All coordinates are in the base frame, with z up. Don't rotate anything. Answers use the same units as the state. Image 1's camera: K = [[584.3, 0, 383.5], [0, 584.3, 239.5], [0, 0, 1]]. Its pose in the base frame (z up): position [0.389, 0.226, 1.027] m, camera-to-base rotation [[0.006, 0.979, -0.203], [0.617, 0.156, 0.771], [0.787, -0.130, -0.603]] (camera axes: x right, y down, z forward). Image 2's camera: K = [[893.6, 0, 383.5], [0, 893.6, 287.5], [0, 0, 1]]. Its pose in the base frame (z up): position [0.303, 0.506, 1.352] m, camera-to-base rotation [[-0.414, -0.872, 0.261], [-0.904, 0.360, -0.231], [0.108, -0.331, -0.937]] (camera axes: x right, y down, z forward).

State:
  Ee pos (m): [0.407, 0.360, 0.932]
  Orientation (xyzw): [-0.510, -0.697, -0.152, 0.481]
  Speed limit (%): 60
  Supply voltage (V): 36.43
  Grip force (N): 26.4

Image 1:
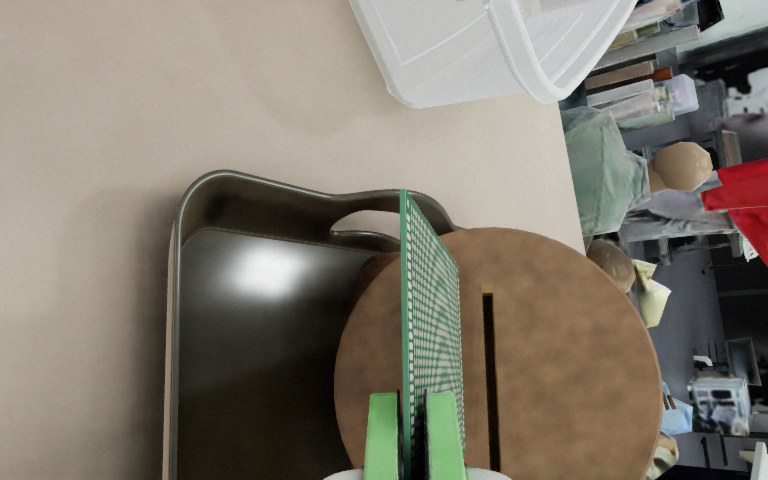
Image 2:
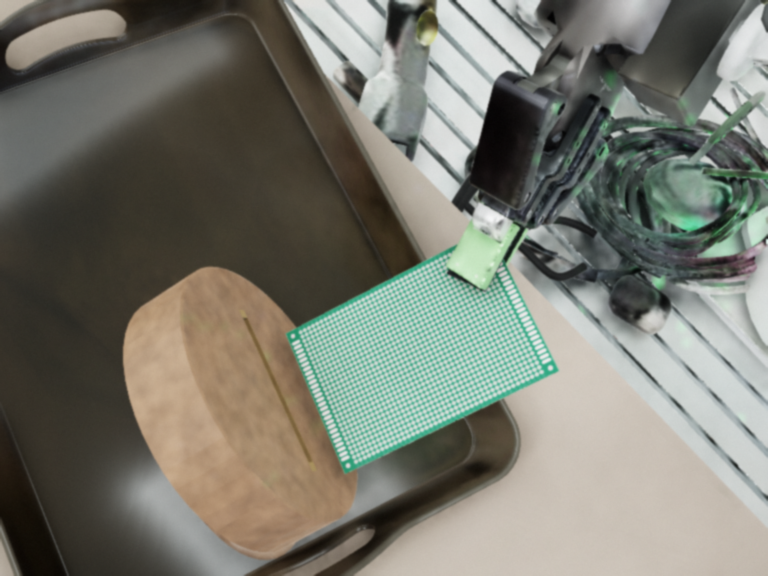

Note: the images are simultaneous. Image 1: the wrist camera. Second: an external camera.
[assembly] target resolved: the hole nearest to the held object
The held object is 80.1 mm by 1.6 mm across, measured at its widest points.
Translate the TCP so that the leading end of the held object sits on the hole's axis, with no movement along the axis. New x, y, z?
[0.420, 0.367, 0.944]

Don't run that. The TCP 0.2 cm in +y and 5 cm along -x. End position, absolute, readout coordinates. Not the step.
[0.357, 0.362, 0.932]
